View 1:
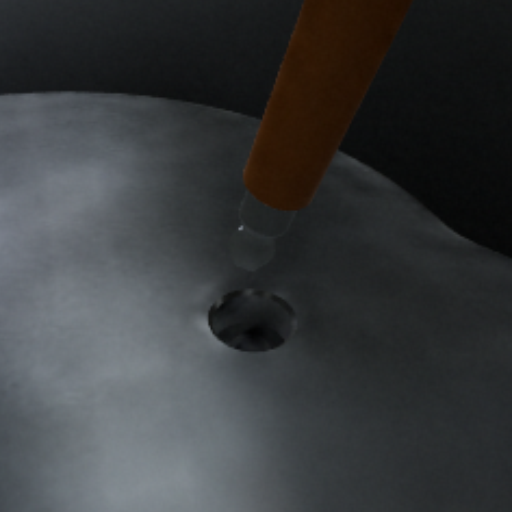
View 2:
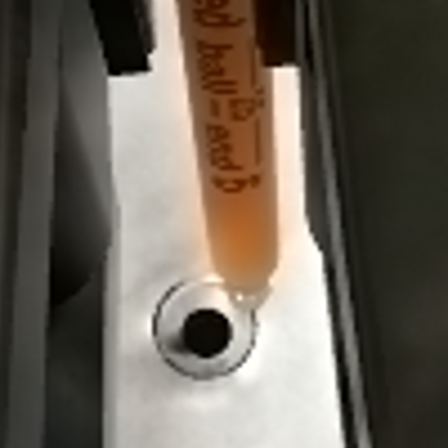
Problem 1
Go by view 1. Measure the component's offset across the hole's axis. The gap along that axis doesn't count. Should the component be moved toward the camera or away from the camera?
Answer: away from the camera
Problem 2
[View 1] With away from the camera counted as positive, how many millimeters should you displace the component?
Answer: 5.6 mm
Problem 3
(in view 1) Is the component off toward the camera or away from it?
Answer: toward
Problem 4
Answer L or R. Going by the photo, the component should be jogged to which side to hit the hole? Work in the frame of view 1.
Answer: R
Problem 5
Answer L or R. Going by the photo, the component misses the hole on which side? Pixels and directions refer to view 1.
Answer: L
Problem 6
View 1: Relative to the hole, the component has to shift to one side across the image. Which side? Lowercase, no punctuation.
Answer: right
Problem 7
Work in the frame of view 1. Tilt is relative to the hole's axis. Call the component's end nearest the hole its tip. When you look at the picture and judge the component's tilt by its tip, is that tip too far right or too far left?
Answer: The tip is too far left.
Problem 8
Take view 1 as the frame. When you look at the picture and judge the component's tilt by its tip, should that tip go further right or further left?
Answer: The tip should go further right.
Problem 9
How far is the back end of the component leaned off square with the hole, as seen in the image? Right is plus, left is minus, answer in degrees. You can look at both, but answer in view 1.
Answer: 14°
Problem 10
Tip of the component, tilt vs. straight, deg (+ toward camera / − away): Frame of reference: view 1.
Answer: -7°
